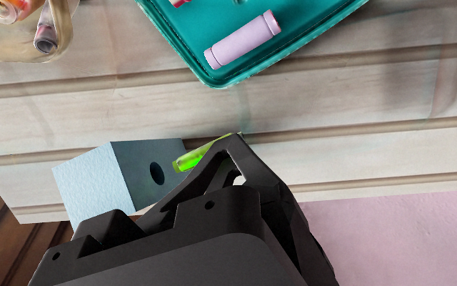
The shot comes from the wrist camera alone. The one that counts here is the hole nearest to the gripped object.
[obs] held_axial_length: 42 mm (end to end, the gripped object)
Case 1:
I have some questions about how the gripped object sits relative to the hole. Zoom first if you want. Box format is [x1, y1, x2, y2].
[110, 130, 210, 230]
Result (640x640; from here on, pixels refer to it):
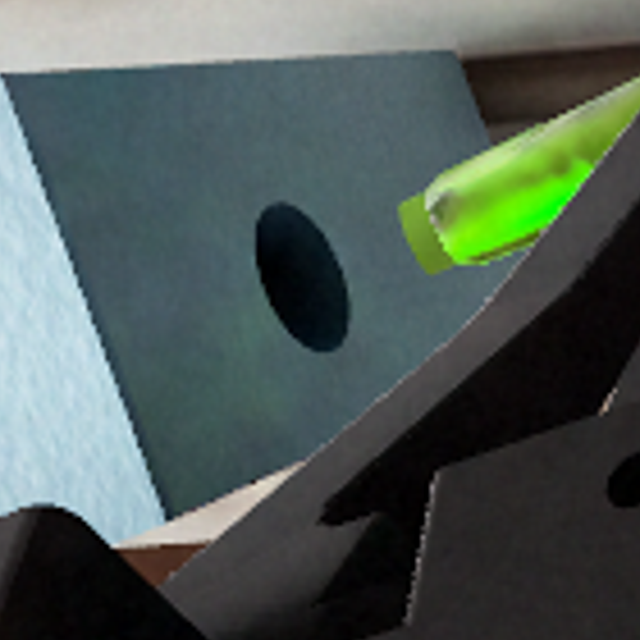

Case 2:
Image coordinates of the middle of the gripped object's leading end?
(415, 239)

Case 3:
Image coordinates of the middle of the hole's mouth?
(303, 277)

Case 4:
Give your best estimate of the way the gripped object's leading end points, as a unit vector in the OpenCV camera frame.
[-0.92, 0.39, 0.09]

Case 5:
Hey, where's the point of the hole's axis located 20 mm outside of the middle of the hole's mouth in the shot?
(490, 201)

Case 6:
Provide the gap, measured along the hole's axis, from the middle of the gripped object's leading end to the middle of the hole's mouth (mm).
14.8 mm

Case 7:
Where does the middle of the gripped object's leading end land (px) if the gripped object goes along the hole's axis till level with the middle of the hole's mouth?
(275, 296)

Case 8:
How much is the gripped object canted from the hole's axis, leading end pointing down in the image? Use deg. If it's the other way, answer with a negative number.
1

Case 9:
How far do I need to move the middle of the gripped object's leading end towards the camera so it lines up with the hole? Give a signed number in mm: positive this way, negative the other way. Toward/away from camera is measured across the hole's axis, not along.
-6.3

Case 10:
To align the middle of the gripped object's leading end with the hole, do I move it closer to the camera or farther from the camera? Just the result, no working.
Farther

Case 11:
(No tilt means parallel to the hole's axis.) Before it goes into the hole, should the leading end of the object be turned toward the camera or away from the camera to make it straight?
away

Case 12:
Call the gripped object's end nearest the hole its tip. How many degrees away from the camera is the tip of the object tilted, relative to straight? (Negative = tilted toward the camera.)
-10°
